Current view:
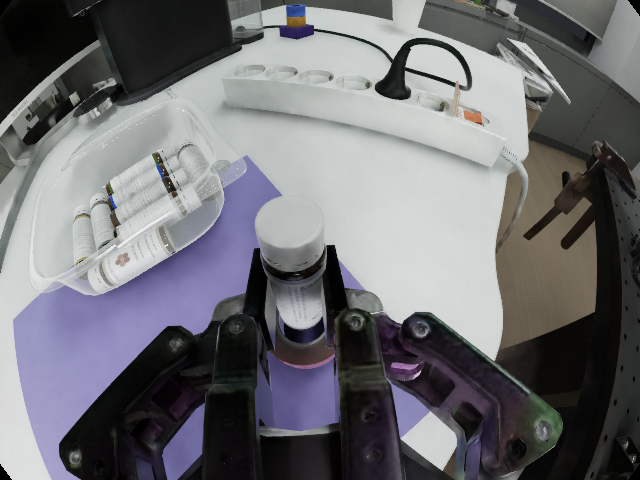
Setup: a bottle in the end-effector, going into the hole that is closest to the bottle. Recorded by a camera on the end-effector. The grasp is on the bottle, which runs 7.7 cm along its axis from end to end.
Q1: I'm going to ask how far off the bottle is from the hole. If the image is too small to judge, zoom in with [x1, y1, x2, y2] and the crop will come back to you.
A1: [210, 200, 400, 390]
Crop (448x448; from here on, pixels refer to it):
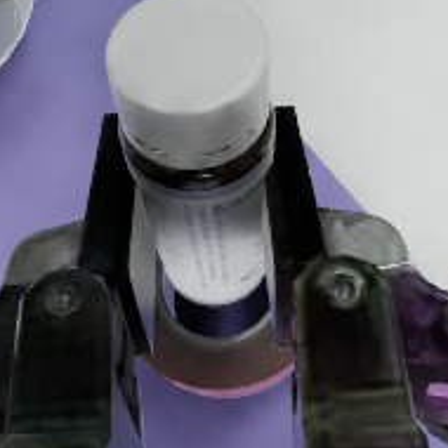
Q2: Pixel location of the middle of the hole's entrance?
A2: [219, 281]
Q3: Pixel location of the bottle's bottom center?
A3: [216, 261]
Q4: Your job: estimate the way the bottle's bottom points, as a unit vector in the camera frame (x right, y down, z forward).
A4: [-0.01, 0.58, 0.81]
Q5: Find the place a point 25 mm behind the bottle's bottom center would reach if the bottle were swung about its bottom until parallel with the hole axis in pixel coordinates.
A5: [209, 226]
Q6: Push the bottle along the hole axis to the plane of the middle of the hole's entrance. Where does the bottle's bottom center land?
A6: [216, 263]
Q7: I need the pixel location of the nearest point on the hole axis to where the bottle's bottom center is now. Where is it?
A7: [219, 279]
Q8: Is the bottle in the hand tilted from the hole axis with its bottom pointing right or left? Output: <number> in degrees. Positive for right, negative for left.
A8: -1
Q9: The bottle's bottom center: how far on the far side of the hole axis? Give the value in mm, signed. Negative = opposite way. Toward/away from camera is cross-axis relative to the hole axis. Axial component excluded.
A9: +4.4
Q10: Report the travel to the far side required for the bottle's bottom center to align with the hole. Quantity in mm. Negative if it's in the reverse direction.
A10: -4.4
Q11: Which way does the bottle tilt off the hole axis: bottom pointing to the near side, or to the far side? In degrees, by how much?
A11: 5 degrees to the near side
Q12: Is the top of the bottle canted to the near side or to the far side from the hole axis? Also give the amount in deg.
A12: 5 degrees to the far side
